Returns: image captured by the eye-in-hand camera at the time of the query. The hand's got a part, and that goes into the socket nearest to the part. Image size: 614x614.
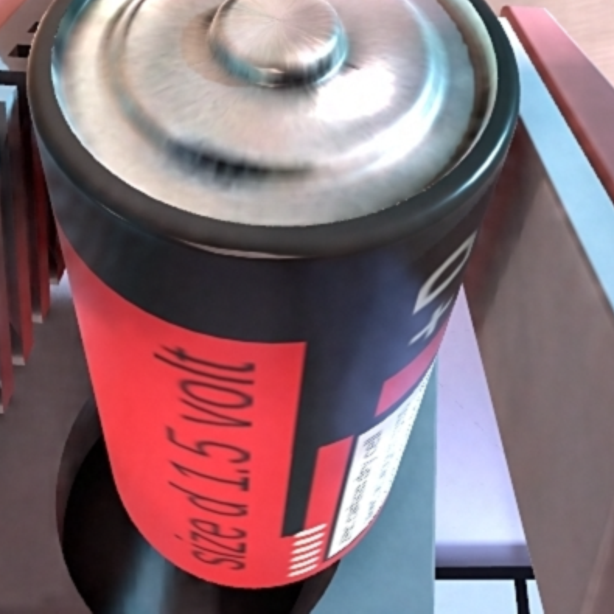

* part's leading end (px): (255, 422)
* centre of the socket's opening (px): (208, 479)
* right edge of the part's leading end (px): (396, 421)
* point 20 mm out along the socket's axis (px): (229, 429)
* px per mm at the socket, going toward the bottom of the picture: 10.2

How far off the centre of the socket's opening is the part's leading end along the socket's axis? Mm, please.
Hard to tell when looking along the axis: roughly 0 to 9 mm. A side view would help.
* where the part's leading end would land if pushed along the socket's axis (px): (249, 433)
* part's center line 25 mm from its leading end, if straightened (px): (294, 341)

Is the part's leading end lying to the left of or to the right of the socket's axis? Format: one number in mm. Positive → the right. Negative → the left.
4.4

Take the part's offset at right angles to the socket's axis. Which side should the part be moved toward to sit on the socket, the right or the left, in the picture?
left

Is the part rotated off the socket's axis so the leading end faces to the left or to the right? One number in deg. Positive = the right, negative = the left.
7

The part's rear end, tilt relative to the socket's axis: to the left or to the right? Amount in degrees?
7° left

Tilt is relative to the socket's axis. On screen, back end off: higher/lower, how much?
Higher, 8°

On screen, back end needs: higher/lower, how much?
Lower, 8°

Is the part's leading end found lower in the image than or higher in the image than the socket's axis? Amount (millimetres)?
4.9 mm higher

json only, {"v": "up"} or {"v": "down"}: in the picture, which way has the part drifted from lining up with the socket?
{"v": "up"}
